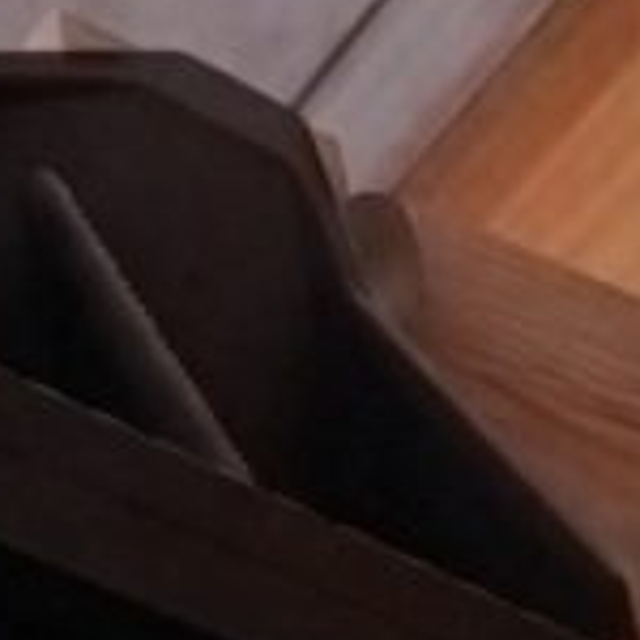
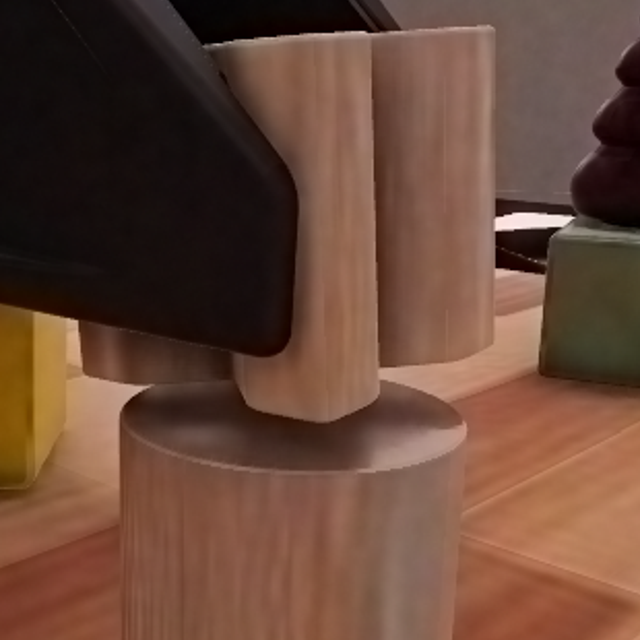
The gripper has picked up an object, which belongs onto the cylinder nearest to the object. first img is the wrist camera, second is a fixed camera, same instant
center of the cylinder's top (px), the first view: (316, 360)
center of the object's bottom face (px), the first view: (268, 348)
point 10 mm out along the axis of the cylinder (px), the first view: (202, 317)
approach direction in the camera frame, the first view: [0.83, 0.32, 0.45]
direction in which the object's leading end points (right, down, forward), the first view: [0.79, 0.32, 0.52]
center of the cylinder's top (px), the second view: (291, 411)
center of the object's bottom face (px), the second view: (289, 359)
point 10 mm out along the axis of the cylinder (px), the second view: (295, 291)
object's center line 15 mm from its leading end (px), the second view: (280, 174)
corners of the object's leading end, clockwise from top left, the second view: (75, 376), (263, 314), (501, 343), (327, 427)
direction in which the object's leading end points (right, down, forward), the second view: [0.07, 0.96, 0.25]
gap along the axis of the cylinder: 4.2 mm
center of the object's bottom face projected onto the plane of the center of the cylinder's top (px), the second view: (287, 409)
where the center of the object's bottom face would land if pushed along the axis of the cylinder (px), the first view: (315, 366)

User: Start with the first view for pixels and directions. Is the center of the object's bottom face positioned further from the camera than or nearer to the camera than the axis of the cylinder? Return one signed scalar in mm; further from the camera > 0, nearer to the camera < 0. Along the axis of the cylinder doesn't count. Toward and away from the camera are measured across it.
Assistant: -0.3

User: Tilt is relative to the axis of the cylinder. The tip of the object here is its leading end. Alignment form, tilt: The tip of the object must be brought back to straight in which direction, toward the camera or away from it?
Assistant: The tip must be brought back 4° toward the camera.

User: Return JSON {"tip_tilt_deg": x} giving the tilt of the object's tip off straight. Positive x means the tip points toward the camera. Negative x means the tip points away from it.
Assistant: {"tip_tilt_deg": -4}

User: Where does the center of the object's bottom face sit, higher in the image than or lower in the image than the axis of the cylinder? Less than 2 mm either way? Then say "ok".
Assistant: ok

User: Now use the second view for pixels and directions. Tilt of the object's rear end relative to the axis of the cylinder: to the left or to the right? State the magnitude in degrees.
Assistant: 4° left
